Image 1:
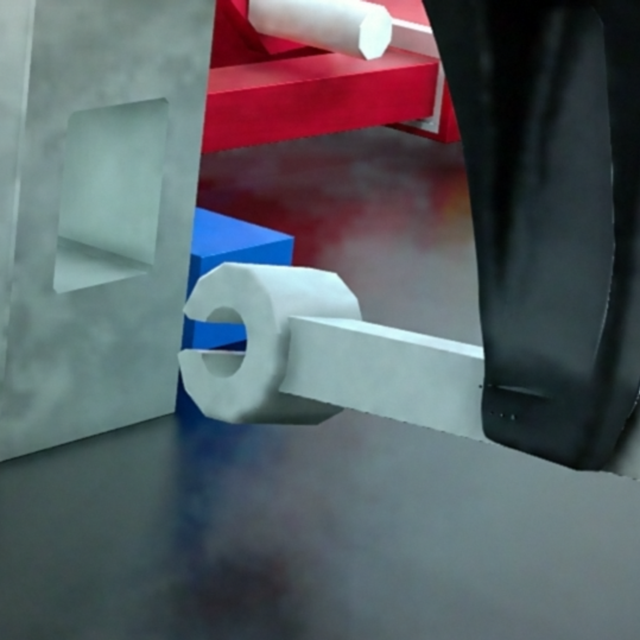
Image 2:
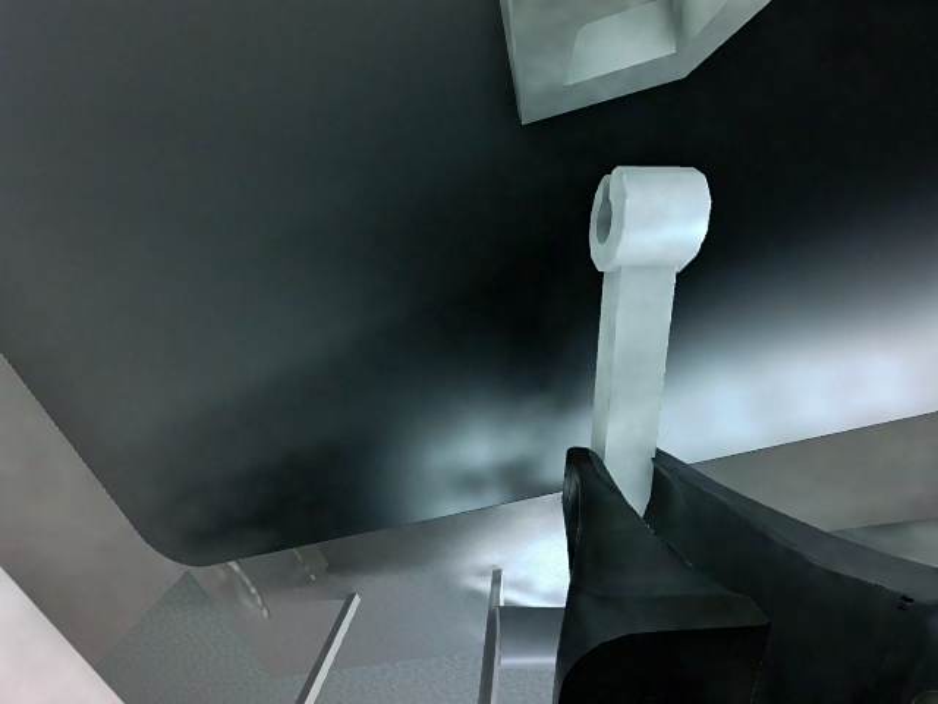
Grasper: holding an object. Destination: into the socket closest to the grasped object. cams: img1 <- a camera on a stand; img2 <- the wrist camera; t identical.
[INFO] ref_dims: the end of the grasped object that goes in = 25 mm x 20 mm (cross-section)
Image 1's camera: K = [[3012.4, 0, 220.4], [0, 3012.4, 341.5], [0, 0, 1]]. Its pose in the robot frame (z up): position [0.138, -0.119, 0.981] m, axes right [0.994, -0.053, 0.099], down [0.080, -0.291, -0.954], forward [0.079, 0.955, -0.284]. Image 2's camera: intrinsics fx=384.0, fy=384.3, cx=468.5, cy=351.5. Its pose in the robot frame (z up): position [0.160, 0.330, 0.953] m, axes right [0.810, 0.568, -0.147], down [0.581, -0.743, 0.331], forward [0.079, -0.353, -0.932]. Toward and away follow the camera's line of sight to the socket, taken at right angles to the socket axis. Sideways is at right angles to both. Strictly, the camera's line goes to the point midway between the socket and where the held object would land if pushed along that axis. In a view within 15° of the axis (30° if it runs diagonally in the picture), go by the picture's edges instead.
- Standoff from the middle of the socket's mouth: 22 mm

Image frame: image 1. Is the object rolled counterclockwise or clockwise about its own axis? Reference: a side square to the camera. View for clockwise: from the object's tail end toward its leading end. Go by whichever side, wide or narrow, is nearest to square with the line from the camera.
Counterclockwise
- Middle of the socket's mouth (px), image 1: (111,194)
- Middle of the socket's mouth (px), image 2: (639,40)

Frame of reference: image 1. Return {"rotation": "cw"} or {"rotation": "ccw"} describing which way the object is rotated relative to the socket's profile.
{"rotation": "cw"}
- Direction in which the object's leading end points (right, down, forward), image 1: [-0.63, -0.15, 0.76]

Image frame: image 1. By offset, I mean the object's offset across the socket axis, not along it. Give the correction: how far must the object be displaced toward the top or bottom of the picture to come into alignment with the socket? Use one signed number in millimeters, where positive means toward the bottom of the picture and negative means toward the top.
-16 mm

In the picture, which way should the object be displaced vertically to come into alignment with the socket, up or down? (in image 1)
Up

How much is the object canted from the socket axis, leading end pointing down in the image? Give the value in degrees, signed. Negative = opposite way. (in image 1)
+3

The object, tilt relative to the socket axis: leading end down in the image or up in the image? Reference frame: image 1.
Down
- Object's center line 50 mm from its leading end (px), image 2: (629,365)
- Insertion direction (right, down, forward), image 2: [-0.22, -0.93, -0.29]
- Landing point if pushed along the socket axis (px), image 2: (639,68)
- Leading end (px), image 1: (223,333)

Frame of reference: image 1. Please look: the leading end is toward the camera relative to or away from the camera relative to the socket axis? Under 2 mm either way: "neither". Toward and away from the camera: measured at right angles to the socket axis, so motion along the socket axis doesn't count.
Away
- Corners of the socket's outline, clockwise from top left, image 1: (68,112), (169,96), (152,272), (52,294)
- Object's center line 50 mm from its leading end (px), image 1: (431,381)
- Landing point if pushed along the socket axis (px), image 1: (120,300)

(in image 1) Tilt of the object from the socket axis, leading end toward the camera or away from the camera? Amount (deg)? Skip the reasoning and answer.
Away, 14°

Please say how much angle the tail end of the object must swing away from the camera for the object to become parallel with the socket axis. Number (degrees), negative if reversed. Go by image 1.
+14
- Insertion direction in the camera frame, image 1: [-0.78, -0.25, 0.58]
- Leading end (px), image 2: (647,171)
